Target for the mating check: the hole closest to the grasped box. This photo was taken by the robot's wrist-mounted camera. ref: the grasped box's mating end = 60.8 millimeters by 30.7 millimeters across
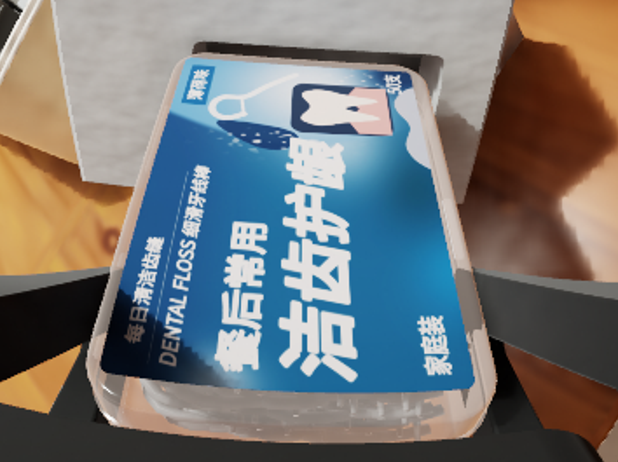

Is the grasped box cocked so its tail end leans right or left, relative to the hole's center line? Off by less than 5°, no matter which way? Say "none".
none

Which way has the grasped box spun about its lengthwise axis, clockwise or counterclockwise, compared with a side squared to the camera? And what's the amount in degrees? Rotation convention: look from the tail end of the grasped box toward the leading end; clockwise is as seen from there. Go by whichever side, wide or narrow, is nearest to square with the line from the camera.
1° clockwise

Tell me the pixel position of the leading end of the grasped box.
[296, 105]

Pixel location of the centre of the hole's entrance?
[313, 104]

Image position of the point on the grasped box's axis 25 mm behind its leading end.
[294, 174]

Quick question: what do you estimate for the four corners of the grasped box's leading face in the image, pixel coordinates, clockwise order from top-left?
[192, 48], [406, 61], [390, 154], [197, 143]

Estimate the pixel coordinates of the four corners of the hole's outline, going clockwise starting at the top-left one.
[187, 39], [447, 55], [426, 157], [193, 145]

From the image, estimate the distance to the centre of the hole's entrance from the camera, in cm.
16.1 cm

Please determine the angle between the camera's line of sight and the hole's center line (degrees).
37

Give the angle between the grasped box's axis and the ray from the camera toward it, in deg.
37

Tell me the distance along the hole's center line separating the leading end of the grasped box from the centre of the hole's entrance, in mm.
1.6

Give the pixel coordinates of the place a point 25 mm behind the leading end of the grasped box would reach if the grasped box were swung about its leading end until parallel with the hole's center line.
[294, 173]

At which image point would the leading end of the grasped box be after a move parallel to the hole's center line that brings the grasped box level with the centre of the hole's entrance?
[296, 101]
